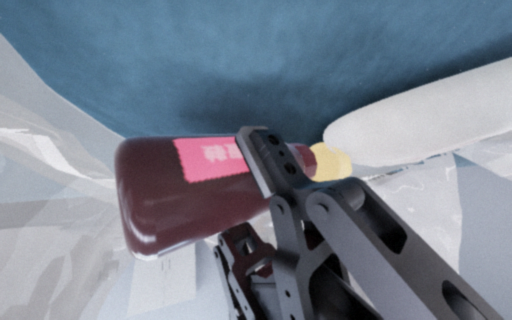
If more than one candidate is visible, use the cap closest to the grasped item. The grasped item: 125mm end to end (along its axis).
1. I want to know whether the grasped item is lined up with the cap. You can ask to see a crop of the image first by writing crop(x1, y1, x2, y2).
crop(130, 50, 390, 310)
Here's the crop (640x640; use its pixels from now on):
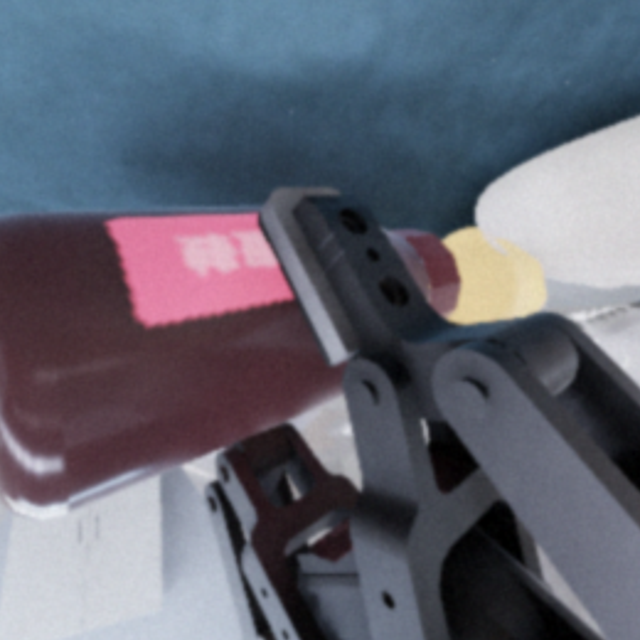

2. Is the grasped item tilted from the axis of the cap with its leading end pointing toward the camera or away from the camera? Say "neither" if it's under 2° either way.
Away

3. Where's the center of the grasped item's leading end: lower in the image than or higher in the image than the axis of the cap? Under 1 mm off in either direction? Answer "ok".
Lower

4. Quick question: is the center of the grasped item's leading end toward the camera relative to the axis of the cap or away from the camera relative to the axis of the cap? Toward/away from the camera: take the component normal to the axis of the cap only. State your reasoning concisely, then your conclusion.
Leading end at (415, 279), cap at (464, 283)
Gap along the axis ≈ 18.7 mm
Pushed straight in, it lands at (448, 285)
Its miss has a component of 15.8 px away from the camera
Scale that way ≈ 2.2 px/mm
Offset = 15.8 / 2.2 = 7.2 mm
=> Away

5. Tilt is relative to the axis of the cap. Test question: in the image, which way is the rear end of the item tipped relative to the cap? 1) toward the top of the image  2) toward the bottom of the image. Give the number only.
2

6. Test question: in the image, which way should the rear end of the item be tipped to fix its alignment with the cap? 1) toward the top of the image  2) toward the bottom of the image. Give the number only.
1

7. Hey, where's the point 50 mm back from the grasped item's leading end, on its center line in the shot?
(308, 302)

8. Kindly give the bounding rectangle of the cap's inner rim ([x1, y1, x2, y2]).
[424, 232, 514, 334]

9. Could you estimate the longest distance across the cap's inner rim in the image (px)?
103 px

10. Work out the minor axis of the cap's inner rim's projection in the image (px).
89 px

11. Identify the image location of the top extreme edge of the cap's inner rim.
(474, 232)

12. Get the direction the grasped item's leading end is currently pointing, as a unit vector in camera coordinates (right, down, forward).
[0.78, -0.12, 0.62]

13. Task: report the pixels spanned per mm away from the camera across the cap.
2.3
